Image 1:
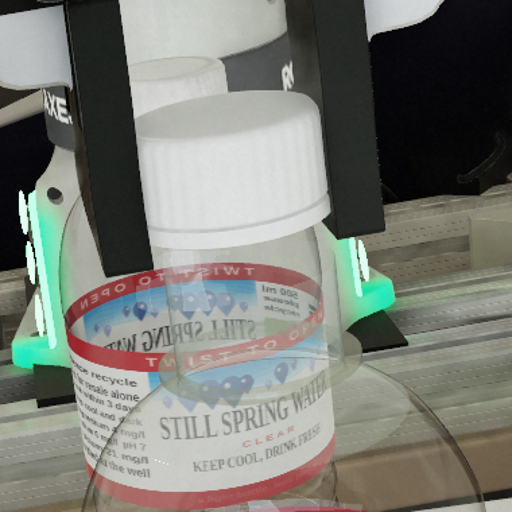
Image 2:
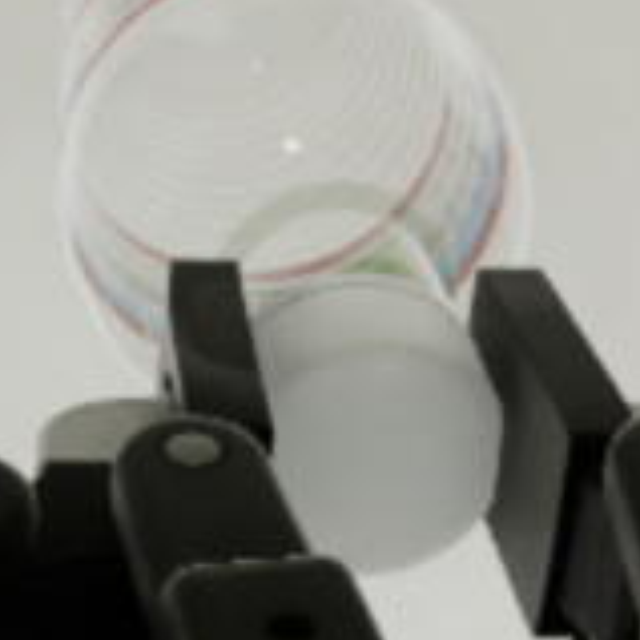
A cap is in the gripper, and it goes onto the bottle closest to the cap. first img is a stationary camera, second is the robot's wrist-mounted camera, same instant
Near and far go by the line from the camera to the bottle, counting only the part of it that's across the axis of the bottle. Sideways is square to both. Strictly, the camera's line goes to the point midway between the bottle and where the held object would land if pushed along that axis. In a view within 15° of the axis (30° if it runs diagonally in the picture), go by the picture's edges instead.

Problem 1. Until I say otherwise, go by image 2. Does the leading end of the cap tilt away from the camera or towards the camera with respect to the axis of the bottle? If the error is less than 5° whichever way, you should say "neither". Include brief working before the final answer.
If it were straight, the cap would be seen about 29° from end-on
It's seen about 29° from end-on
Its tail end leans 29 - 29 = 0°
Answer: neither
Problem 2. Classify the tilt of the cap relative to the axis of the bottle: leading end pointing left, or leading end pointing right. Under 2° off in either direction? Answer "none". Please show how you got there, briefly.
Leading end at (347, 395)
10 mm back along its center line: (362, 443)
If it were straight, that would be at (363, 442)
The difference has a component of 1.0 px left
At about 10.19 px/mm, that's 1.0 / 10.19 = 0.1 mm
Its tail end leans asin(0.1 / 10) = 1° that way, so its leading end points right
Answer: none
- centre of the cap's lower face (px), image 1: (231, 216)
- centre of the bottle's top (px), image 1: (258, 355)
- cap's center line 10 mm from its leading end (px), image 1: (222, 147)
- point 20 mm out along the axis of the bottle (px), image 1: (244, 223)
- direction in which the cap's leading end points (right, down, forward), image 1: [0.15, 0.91, 0.37]
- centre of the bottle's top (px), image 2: (333, 306)
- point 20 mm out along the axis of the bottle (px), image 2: (362, 385)
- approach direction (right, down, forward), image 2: [-0.02, -0.32, 0.95]
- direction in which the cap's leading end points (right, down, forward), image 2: [-0.01, -0.33, 0.95]
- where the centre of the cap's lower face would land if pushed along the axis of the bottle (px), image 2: (317, 309)
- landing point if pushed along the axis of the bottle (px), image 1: (246, 357)
